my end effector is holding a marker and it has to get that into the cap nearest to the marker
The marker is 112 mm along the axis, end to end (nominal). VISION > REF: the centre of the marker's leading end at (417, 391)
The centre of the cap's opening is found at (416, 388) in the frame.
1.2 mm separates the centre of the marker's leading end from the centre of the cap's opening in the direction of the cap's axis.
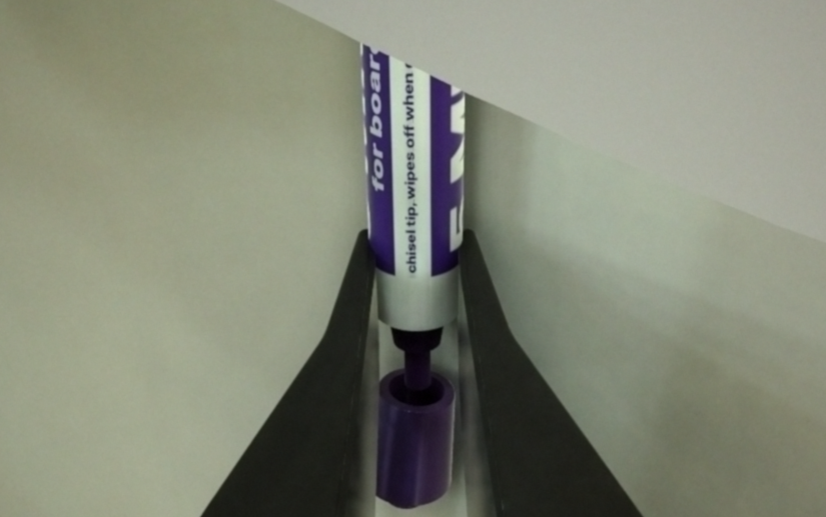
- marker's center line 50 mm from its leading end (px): (414, 151)
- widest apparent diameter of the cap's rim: 57 px
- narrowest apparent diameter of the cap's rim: 33 px
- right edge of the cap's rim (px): (445, 392)
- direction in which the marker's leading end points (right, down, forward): [-0.02, 0.81, 0.58]
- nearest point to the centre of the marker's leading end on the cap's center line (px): (417, 383)
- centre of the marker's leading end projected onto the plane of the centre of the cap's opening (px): (417, 396)
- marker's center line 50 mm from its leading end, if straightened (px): (444, 151)
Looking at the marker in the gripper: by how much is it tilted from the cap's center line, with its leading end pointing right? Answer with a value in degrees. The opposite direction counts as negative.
5.8
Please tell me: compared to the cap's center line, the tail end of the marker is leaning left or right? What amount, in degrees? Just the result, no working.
left, 5.8°
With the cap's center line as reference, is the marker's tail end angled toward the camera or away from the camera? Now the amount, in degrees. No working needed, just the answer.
toward, 0.8°
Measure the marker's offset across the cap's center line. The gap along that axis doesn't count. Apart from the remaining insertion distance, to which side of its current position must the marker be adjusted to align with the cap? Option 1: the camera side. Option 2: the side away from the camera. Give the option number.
2
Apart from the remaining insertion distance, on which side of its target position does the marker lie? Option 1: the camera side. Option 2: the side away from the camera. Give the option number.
1
